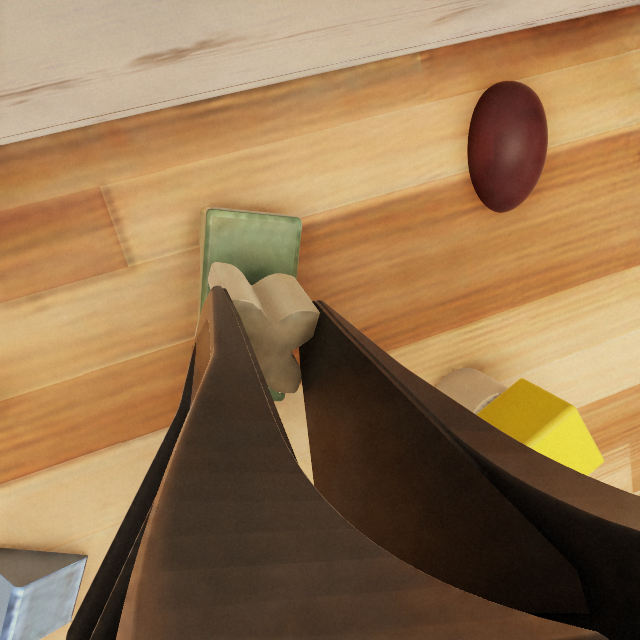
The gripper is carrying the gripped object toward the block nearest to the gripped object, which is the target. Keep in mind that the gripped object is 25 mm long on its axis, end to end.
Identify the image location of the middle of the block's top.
(248, 311)
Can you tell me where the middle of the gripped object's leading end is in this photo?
(245, 307)
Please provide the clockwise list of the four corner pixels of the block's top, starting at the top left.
(206, 208), (303, 218), (285, 402), (194, 403)
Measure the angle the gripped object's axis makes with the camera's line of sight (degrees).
27.0°
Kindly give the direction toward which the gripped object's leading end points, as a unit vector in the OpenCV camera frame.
[-0.31, -0.43, 0.85]
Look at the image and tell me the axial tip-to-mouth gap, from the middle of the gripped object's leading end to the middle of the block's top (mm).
15.9 mm
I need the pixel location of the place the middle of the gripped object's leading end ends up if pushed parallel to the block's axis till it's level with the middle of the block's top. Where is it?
(237, 296)
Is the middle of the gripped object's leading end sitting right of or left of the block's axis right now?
left
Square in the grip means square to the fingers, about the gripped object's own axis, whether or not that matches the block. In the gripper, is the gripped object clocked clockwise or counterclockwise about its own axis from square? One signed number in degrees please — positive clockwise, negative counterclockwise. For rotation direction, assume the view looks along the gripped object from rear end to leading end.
1.3
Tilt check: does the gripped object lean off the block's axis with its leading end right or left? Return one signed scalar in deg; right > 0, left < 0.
-2.4
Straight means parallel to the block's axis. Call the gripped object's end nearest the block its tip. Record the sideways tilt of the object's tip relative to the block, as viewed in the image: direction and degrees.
Left, 2.4°
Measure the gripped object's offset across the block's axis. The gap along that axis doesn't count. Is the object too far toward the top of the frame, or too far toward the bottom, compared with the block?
Too far toward the top
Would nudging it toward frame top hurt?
Yes
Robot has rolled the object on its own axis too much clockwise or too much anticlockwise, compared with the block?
clockwise
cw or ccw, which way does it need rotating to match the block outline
ccw
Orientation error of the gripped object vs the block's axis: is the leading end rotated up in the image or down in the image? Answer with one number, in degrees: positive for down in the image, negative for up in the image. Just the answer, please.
-12.4
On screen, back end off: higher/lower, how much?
Lower, 12.4°
